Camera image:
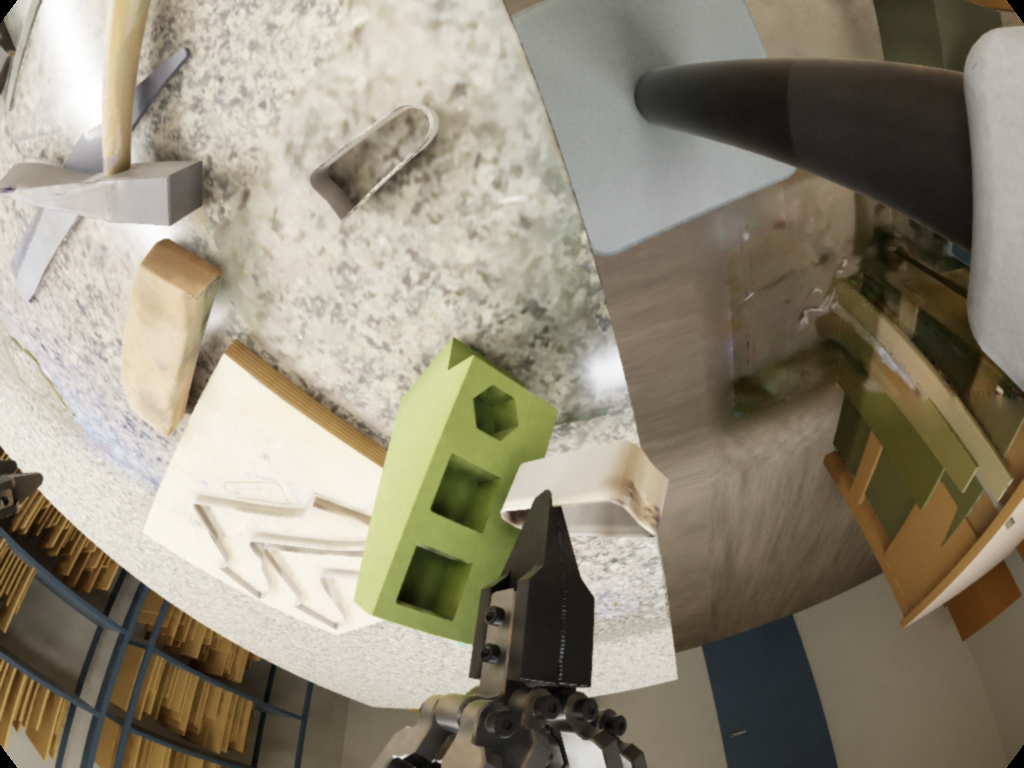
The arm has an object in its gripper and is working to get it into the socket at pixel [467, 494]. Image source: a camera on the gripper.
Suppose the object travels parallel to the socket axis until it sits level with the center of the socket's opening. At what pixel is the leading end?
[502, 500]

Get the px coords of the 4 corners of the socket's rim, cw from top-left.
[451, 452], [501, 478], [482, 534], [429, 510]

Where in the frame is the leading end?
[515, 499]

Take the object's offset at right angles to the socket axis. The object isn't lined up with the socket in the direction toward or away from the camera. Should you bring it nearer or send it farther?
Nearer

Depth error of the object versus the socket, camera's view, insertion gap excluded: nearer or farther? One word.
farther

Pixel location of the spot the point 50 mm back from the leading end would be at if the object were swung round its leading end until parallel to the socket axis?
[616, 491]

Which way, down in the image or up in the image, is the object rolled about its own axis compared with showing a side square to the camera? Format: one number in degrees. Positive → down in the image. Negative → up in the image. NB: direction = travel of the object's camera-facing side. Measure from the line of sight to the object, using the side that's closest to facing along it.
-32

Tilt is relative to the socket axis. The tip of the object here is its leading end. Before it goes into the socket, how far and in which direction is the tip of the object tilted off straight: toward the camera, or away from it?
7° toward the camera

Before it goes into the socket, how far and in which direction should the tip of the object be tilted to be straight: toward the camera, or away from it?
7° away from the camera

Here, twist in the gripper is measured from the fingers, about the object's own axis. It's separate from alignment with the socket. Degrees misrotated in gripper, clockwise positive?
+7°

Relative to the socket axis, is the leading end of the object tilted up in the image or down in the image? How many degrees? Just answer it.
0 degrees

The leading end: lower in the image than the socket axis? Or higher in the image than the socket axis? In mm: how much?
Lower, 3 mm

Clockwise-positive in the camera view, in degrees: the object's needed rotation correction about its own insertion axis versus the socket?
-7°

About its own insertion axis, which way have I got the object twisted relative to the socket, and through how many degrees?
Clockwise, through 7 degrees.

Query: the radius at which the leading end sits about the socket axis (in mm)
16 mm
